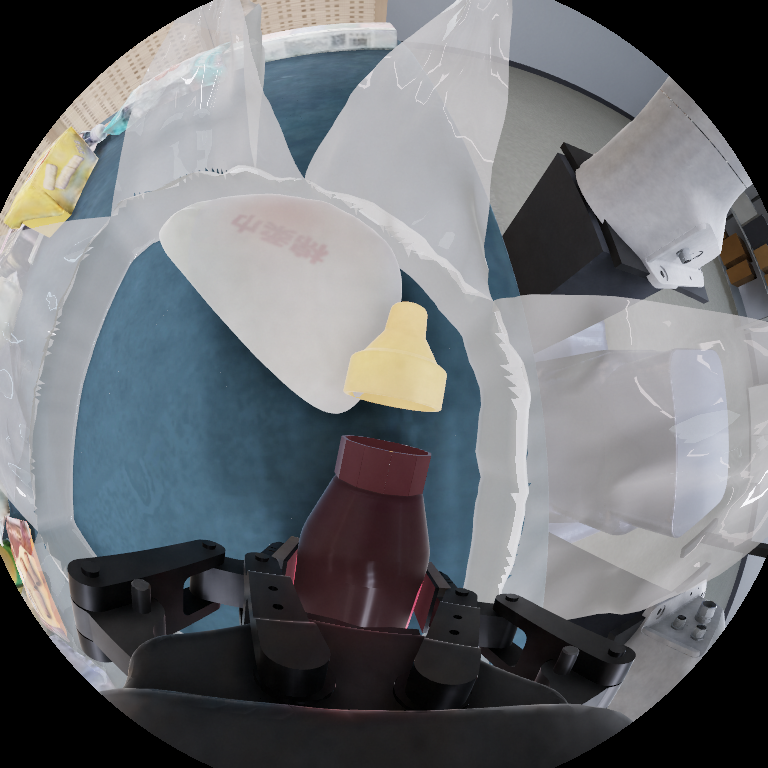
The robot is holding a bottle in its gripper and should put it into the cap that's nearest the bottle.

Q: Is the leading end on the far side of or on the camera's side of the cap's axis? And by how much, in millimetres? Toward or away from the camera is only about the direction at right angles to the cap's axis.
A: Unclear from this view: somewhere between 13.0 mm to the camera's side and 5.0 mm to the far side. I'd look again from closer, or from another side.

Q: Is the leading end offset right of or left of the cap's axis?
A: right

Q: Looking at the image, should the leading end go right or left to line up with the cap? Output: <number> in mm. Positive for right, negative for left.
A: -1.6

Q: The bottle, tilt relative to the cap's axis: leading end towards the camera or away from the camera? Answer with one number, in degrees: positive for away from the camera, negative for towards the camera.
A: -3.5

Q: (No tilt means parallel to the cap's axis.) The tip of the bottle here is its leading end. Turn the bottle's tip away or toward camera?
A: away

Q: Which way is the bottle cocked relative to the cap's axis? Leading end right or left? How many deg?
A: 0.7° right

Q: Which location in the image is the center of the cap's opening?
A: (391,402)

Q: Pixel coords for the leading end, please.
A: (387,445)

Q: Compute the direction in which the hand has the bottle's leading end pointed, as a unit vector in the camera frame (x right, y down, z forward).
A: [0.21, -0.97, 0.10]

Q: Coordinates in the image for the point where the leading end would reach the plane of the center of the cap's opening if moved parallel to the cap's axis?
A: (395,401)
